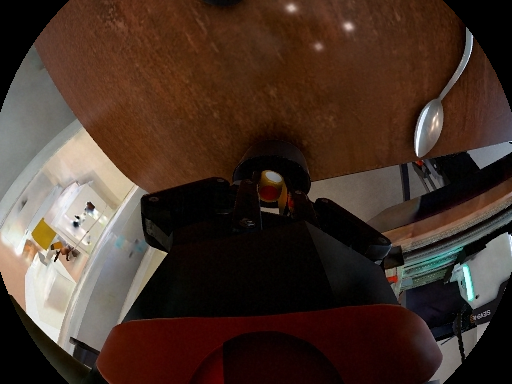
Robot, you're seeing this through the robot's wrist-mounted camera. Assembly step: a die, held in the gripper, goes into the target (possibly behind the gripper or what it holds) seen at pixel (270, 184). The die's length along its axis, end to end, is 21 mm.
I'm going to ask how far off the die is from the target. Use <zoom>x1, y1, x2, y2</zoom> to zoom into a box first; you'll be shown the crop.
<zoom>170, 40, 350, 220</zoom>
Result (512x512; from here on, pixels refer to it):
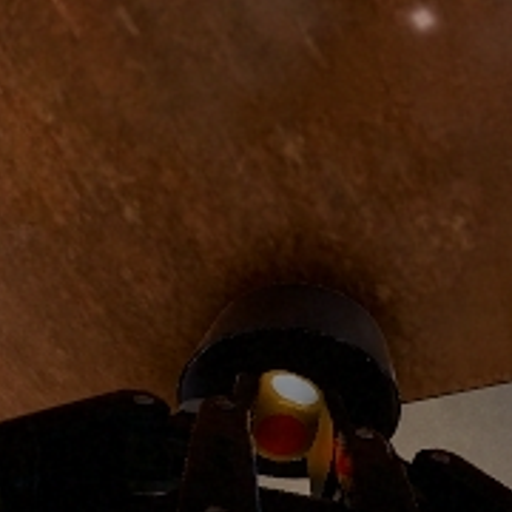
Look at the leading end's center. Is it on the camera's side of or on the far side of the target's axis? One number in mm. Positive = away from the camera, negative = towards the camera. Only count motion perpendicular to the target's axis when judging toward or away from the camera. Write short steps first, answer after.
Leading end at x=284, y=398, target at x=287, y=412
Gap along the axis ≈ 14.2 mm
Pushed straight in, it lands at x=289, y=370
Its miss has a component of 41.6 px towards the camera
Scale that way ≈ 2.0 px/mm
Offset = 41.6 / 2.0 = 20.8 mm
Answer: -20.8
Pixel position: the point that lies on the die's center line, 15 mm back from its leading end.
x=282, y=423
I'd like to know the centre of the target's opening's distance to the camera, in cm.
19.8 cm
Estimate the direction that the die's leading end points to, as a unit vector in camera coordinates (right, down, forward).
[0.10, -0.56, 0.82]
